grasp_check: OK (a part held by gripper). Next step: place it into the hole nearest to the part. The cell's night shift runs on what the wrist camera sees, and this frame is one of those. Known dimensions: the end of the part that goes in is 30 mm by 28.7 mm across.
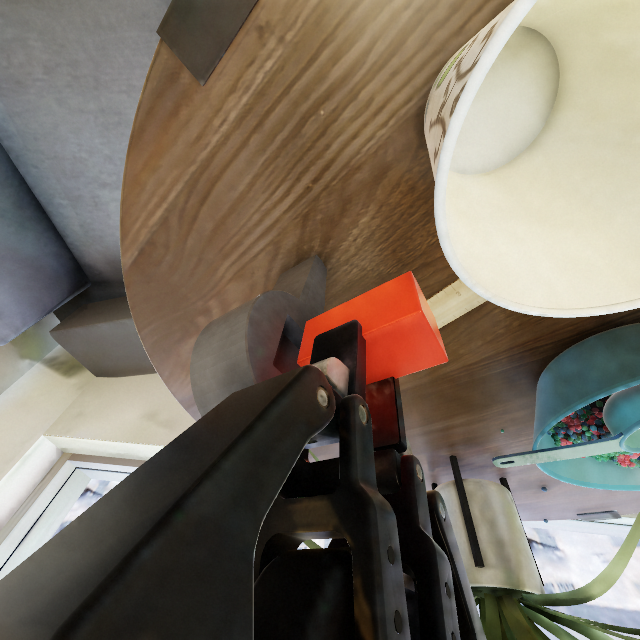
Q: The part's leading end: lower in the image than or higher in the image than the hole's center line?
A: lower

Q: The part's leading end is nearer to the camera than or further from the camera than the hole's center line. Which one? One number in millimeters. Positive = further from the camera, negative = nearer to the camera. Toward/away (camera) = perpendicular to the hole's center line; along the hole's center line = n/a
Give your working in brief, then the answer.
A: Leading end at [318, 359], hole at [302, 359]
Gap along the axis ≈ 4.6 mm
Pushed straight in, it lands at [310, 362]
Its miss has a component of 6.2 px further from the camera
Scale that way ≈ 1.04 px/mm
Offset = 6.2 / 1.04 = 6.0 mm
Answer: 6.0

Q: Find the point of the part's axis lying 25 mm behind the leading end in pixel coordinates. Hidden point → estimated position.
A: [362, 342]

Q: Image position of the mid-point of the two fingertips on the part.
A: [357, 353]

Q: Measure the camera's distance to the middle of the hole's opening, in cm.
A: 14.1 cm

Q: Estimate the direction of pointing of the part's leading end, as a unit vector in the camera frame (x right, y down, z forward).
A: [-0.83, 0.36, 0.42]

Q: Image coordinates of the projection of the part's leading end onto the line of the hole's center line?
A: [310, 356]

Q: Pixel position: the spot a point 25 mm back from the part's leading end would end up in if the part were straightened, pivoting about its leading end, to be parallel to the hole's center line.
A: [362, 343]
